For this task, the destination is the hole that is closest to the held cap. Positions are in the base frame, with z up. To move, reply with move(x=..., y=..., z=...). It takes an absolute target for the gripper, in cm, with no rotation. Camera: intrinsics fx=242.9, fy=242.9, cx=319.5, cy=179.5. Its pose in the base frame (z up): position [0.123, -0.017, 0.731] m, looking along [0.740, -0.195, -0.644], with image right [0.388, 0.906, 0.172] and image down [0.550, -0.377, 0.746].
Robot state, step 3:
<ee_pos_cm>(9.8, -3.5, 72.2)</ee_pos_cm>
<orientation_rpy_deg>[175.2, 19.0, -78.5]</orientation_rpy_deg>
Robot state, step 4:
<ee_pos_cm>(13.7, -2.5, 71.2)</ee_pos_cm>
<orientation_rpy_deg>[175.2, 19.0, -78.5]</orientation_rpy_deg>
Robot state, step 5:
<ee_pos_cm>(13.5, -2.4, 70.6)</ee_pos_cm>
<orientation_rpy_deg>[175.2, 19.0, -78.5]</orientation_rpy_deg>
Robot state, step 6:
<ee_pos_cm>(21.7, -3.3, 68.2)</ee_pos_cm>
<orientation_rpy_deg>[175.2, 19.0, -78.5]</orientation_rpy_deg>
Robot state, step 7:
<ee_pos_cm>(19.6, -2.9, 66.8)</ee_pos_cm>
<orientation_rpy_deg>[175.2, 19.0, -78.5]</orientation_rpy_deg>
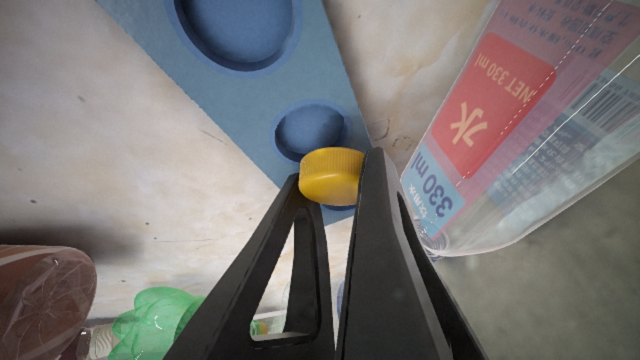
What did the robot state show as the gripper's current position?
(19.6, -2.9, 66.8)
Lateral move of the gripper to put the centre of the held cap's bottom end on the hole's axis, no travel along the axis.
move(x=18.9, y=-3.5, z=66.8)
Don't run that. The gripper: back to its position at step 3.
move(x=9.8, y=-3.5, z=72.2)
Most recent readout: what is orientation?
[175.2, 19.0, -78.5]
